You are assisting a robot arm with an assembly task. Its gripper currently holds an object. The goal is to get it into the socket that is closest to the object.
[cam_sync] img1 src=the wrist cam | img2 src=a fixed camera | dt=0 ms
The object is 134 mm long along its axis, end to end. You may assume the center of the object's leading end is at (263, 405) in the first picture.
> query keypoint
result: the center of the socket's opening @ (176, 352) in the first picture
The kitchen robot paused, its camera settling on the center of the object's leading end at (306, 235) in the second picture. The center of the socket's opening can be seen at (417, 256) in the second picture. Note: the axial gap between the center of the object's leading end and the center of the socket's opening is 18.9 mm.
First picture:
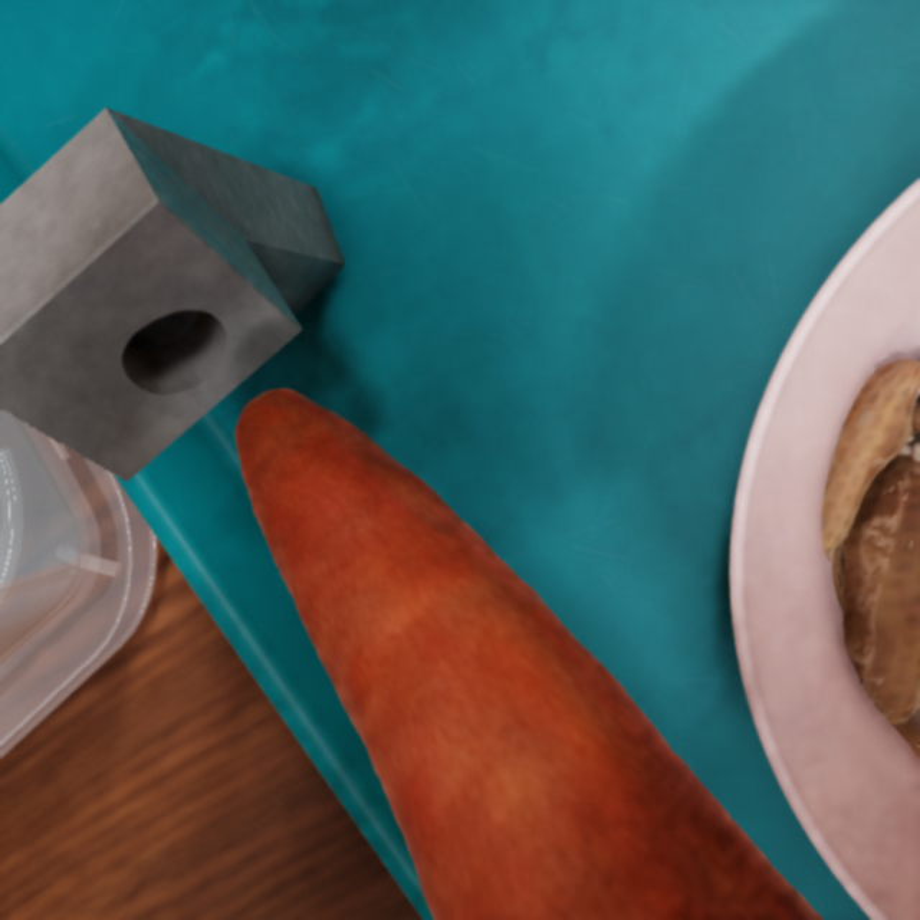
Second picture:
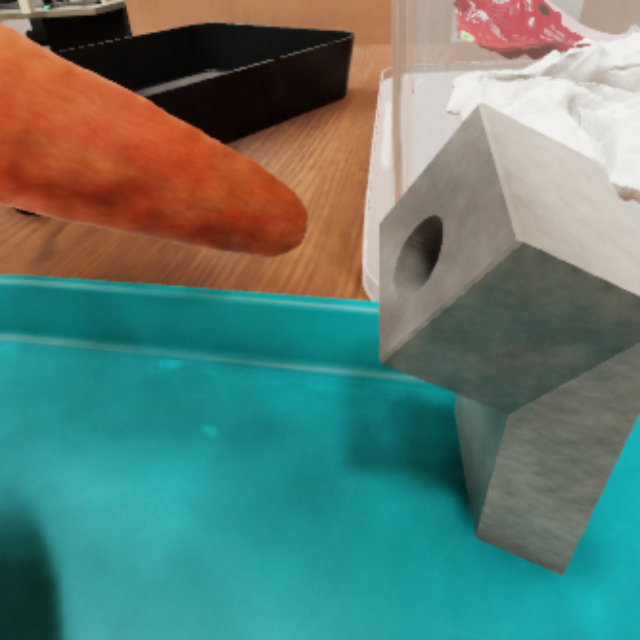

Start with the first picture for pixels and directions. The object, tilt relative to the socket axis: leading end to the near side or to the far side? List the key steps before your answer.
If it were straight, the object would be seen about 44° from end-on
It's seen about 41° from end-on
Its rear end leans 44 - 41 = 3° to the near side, so its leading end points to the far side
Answer: Far side

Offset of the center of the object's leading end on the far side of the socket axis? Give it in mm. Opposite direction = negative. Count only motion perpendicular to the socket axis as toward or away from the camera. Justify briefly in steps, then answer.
The first picture: leading end at (263, 405), socket at (176, 352)
The second picture: leading end at (306, 235), socket at (417, 256)
Let g be the gap along the axis, d the offset away from the first picture's camera, and s the offset to the right in the first picture
s ≈ 6.3 mm
In the first picture it looks 9.7 mm out along the axis: 0.64 g + 0.77 d - 0.03 s = 9.7
In the second picture it looks 14.6 mm out along the axis: 0.91 g + 0.35 d - 0.23 s = 14.6
Solving: g = 18.7 mm, d = -2.7 mm
Answer: -2.7

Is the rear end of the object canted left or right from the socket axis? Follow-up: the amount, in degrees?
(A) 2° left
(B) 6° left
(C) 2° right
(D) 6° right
C

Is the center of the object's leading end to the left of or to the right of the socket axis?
Right
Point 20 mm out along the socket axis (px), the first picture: (226, 451)
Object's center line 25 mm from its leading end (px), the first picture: (350, 541)
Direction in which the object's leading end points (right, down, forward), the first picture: [-0.48, -0.59, 0.66]
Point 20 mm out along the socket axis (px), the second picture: (302, 204)
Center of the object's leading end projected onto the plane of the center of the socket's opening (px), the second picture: (422, 286)
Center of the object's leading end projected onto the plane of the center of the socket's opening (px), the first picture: (212, 315)
